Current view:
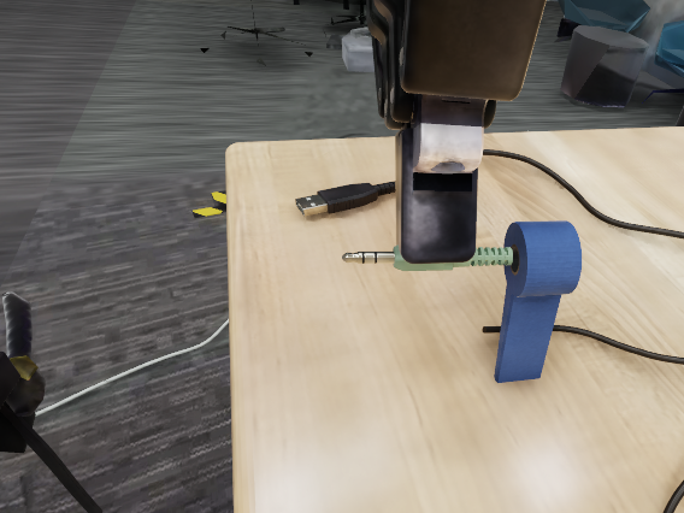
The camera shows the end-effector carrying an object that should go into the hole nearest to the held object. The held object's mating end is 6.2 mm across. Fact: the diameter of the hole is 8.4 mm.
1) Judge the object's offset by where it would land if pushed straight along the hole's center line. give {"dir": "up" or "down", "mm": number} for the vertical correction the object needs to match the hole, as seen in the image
{"dir": "down", "mm": 1.1}
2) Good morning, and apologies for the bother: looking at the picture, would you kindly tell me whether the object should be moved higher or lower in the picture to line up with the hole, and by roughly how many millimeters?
Lower, by 1.1 mm
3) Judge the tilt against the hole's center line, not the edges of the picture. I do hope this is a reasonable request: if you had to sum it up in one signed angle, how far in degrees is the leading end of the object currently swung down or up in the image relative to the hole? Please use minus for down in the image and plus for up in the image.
-2°
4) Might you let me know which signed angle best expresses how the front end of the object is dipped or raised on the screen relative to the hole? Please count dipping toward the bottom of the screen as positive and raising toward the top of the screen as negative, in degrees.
+2°
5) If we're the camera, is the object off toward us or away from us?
toward us
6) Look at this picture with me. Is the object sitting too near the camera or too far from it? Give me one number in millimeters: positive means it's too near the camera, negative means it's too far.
+5.1 mm
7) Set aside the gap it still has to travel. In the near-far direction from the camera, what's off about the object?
It's too near the camera.
